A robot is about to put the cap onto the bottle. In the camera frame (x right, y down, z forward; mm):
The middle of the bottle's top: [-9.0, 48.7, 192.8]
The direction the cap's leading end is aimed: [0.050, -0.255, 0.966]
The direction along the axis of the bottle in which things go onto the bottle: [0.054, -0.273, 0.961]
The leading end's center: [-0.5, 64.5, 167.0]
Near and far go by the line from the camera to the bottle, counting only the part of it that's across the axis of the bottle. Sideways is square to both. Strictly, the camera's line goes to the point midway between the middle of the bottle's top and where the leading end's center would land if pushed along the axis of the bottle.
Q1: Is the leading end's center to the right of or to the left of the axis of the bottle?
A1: Right

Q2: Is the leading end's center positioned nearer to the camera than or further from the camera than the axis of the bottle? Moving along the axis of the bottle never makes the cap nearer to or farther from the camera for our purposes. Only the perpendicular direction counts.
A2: Further

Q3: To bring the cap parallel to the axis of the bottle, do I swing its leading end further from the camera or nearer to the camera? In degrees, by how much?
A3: 1 degree nearer

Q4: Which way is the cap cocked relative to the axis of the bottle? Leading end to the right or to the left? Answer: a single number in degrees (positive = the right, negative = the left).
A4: 0
